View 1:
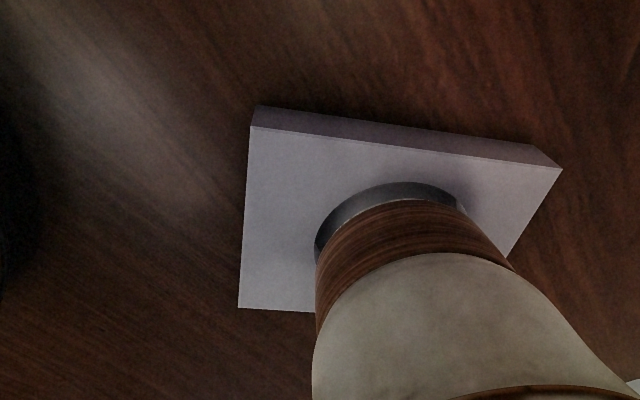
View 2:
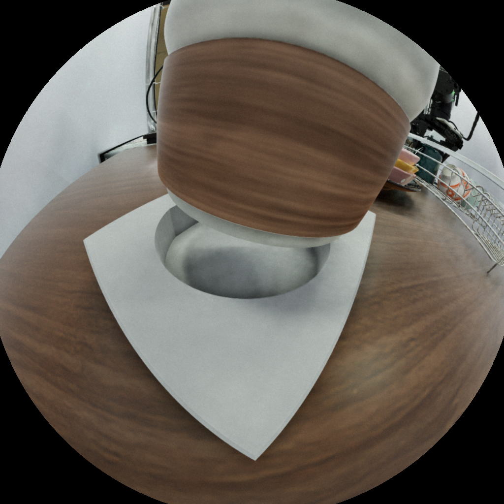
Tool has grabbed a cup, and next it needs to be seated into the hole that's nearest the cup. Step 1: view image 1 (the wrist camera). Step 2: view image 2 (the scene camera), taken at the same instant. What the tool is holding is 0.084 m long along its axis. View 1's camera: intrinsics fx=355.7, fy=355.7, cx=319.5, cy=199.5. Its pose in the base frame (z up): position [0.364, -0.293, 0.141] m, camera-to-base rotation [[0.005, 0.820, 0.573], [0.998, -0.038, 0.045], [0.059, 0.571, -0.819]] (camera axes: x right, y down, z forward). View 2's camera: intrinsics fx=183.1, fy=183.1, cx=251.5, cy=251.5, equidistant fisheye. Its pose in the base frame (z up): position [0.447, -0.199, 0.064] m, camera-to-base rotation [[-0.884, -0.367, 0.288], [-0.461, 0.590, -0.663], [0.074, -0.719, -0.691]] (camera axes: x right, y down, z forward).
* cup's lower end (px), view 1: (398, 267)
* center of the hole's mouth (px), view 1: (391, 248)
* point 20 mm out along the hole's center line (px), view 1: (402, 281)
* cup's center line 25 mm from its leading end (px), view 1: (415, 312)
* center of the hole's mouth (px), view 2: (243, 221)
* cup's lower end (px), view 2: (262, 183)
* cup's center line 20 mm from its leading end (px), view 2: (277, 129)
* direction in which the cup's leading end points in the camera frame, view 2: [-0.21, 0.67, 0.71]
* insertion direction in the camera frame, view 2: [-0.07, 0.72, 0.69]
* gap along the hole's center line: 17 mm
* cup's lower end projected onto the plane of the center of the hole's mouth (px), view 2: (257, 223)
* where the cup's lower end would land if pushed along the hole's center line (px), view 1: (389, 239)

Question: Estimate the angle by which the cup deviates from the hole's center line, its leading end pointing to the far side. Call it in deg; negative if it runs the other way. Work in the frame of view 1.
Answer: 8

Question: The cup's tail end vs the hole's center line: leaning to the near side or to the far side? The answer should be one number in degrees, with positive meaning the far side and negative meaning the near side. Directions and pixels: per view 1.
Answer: -8

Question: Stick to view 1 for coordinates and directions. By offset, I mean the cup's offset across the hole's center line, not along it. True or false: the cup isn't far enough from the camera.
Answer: True

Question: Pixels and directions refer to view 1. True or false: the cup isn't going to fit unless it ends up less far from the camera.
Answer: False

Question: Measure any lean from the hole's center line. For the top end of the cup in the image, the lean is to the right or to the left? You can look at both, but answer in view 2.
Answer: right

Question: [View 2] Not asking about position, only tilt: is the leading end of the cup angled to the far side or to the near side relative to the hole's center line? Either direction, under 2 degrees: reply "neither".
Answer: far side

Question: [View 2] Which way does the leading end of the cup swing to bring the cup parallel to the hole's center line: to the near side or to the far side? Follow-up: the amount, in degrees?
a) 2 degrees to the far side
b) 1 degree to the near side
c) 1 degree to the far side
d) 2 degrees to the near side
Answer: d
